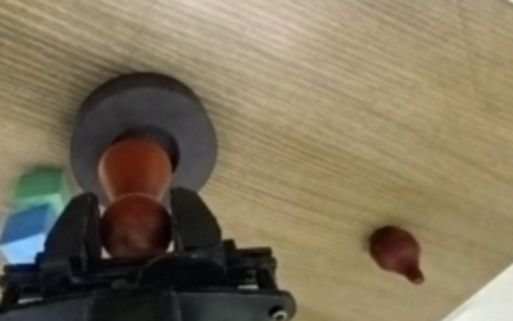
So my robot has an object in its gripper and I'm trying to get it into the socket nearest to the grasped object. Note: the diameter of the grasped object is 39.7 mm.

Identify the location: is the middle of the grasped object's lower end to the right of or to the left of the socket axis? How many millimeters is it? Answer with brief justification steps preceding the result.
Leading end at (135,171), socket at (143,157)
Gap along the axis ≈ 20.5 mm
Pushed straight in, it lands at (132,152)
Its miss has a component of 10.3 px to the left
Scale that way ≈ 1.71 px/mm
Offset = 10.3 / 1.71 = 6.0 mm
So: Left, 6.0 mm
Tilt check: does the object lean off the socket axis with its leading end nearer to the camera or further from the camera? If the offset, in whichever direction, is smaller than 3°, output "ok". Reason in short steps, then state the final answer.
If it were straight, the object would be seen about 33° from end-on
It's seen about 27° from end-on
Its tail end leans 33 - 27 = 6° nearer to the camera, so its leading end points further from the camera
So: Further
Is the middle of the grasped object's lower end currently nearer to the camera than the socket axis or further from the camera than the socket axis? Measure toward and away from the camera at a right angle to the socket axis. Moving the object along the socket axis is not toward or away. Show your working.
Leading end at (135,171), socket at (143,157)
Gap along the axis ≈ 20.5 mm
Pushed straight in, it lands at (132,152)
Its miss has a component of 7.2 px nearer to the camera
Scale that way ≈ 1.47 px/mm
Offset = 7.2 / 1.47 = 4.9 mm
So: Nearer
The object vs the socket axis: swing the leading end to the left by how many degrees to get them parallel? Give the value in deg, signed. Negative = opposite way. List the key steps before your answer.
Leading end at (135,171)
50 mm back along its center line: (135,221)
If it were straight, that would be at (142,230)
The difference has a component of 5.1 px to the left
At about 2.22 px/mm, that's 5.1 / 2.22 = 2.3 mm
Its tail end leans asin(2.3 / 50) = 3° that way, so its leading end points to the right
So: 3
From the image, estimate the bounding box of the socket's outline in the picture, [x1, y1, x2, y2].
[107, 125, 180, 187]
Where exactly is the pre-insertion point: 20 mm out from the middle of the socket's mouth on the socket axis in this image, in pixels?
(146,176)
